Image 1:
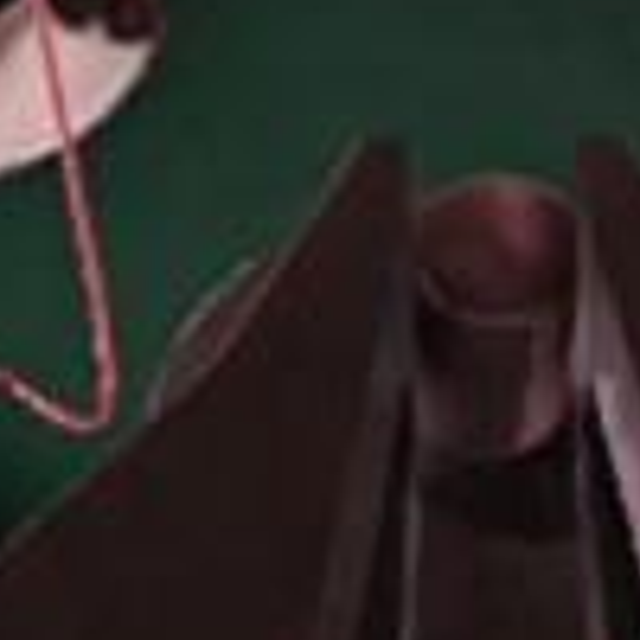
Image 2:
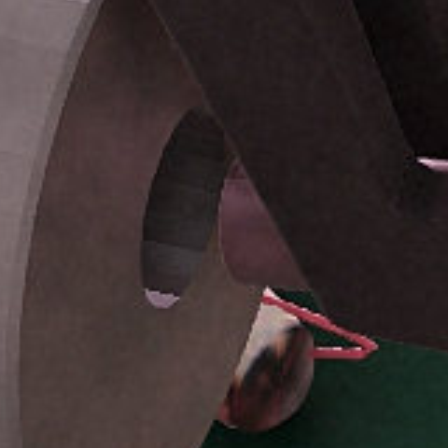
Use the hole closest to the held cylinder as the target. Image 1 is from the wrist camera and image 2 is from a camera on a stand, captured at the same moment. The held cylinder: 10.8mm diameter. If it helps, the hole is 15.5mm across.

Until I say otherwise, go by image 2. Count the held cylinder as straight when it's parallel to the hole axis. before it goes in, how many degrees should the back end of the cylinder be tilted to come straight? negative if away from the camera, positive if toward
-4°
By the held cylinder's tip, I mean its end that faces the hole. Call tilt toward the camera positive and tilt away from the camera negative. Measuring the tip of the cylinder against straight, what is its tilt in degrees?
-4°
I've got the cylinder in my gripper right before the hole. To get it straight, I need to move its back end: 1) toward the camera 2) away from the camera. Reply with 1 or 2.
2
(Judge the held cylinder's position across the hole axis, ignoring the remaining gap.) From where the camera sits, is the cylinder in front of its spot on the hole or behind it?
behind
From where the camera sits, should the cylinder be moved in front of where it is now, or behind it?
in front
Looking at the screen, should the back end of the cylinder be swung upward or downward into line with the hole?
downward
